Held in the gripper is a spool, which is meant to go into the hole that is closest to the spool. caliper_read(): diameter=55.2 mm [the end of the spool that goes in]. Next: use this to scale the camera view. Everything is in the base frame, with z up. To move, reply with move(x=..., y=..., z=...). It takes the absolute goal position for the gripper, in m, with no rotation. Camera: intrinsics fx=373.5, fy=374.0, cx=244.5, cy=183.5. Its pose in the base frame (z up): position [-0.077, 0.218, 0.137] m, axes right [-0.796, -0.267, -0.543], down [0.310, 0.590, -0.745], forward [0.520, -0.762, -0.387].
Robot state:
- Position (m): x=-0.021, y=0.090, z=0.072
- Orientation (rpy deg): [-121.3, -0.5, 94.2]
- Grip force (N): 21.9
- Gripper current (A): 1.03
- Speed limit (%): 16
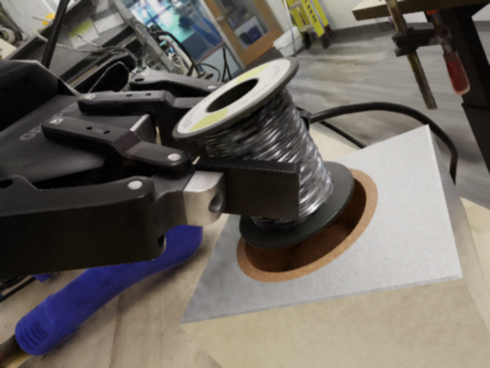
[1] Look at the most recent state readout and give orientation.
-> [-121.3, -0.5, 94.2]
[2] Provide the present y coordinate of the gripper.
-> 0.090 m
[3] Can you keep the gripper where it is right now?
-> move(x=-0.021, y=0.090, z=0.072)
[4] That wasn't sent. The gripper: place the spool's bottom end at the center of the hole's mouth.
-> move(x=-0.024, y=0.097, z=0.068)
